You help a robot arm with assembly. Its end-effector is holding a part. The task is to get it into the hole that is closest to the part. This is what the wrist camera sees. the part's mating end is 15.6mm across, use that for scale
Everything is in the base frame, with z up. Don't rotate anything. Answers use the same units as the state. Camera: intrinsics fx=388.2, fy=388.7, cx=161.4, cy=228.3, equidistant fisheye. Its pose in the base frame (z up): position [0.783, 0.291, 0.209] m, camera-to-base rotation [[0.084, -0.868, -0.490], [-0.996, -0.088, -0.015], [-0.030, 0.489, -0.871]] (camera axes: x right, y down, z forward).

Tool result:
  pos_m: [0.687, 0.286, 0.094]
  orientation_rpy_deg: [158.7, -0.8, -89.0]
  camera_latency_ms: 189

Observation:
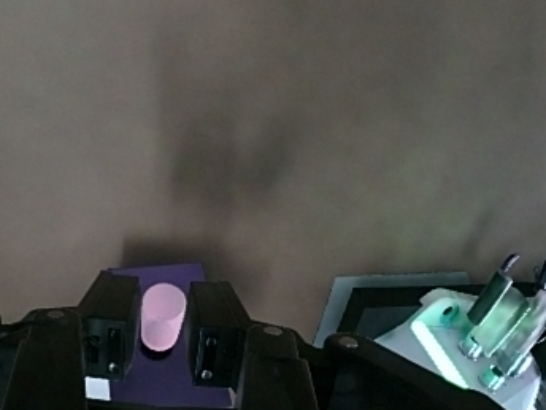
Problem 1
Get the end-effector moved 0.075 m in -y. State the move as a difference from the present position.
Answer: [0.000, -0.075, 0.000]

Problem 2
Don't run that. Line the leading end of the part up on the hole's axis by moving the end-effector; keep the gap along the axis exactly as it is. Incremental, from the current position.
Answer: [0.001, 0.000, -0.002]
